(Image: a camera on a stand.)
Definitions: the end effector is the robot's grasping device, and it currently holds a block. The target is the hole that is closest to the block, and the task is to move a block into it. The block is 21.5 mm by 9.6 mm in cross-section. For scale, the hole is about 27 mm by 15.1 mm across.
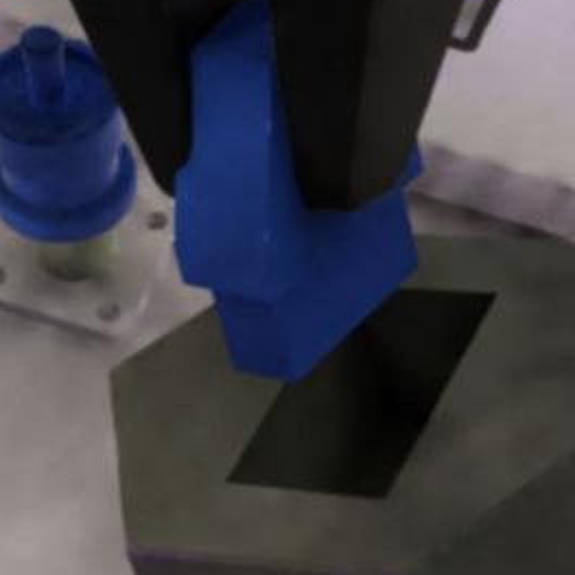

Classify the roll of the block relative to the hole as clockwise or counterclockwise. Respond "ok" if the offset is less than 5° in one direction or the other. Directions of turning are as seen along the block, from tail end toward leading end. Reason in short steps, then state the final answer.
Across its leading end, its midline runs from (296, 310) to (360, 322)
Matched to the hole, that would run from (292, 314) to (363, 319)
So it's rolled about 10° clockwise
Answer: clockwise
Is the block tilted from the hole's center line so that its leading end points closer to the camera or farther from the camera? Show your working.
Leading end at (328, 316)
20 mm back along its center line: (275, 101)
If it were straight, that would be at (263, 115)
The difference has a component of 10.6 px farther from the camera
At about 6.61 px/mm, that's 10.6 / 6.61 = 1.6 mm
Its tail end leans asin(1.6 / 20) = 5° that way, so its leading end points closer to the camera
Answer: closer
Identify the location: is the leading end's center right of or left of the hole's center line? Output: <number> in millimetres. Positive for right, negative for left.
-1.0
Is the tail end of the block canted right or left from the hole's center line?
right
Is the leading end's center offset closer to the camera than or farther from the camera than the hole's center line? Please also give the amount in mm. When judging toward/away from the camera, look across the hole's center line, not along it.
1.2 mm closer
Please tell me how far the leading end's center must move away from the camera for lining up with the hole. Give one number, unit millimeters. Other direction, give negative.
1.2
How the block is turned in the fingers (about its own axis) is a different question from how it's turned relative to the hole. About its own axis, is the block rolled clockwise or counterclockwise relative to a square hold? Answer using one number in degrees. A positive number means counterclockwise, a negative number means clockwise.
-9
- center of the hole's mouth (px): (362, 386)
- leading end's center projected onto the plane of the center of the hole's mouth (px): (353, 397)
